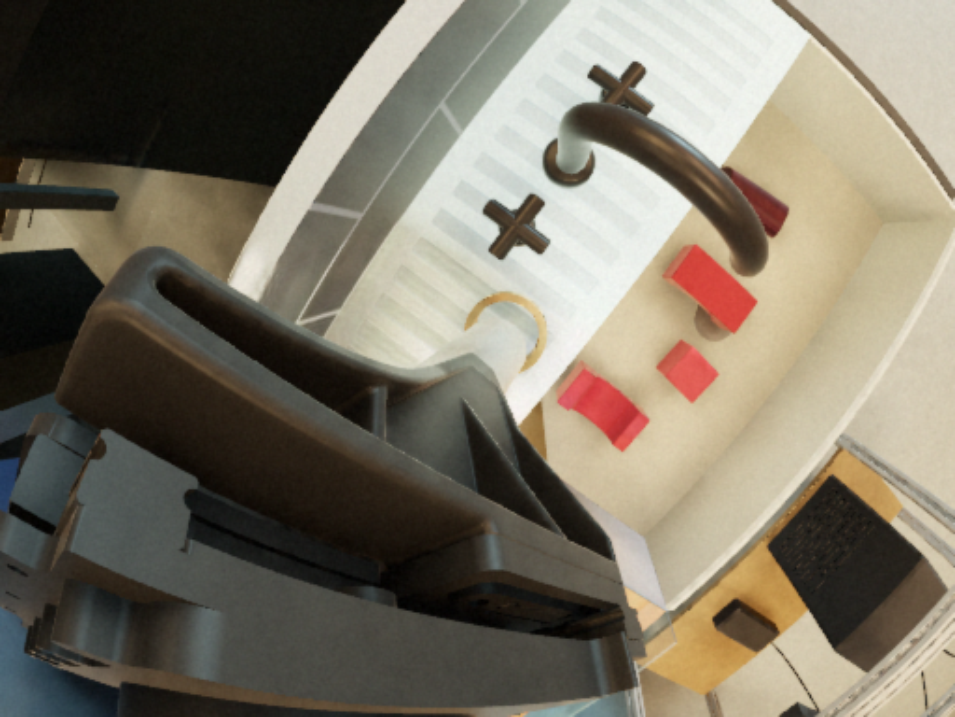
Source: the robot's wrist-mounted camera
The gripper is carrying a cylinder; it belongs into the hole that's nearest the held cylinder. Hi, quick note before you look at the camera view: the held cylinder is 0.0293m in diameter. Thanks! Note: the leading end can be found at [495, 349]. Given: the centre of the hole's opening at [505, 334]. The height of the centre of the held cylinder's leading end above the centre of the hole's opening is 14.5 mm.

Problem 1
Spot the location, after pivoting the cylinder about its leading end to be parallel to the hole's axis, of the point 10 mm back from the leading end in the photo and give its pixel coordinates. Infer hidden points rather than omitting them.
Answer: [492, 353]
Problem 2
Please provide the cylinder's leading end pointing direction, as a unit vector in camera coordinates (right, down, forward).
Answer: [0.27, -0.26, 0.93]
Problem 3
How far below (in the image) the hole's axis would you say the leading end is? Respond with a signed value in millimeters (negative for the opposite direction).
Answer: 4.4
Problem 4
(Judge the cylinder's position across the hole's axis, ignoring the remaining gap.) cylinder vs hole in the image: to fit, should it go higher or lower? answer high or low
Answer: high
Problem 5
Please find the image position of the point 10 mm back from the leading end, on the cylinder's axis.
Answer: [489, 354]
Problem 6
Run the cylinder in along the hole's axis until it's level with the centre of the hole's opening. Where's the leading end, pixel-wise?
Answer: [497, 343]
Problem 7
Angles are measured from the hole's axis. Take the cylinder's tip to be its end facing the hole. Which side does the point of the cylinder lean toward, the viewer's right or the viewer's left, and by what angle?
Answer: The viewer's right, 8°
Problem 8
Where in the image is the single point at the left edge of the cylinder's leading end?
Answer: [464, 347]
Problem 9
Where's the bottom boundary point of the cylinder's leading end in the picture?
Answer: [495, 379]
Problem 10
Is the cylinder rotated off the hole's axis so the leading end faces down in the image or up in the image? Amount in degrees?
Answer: 4° up
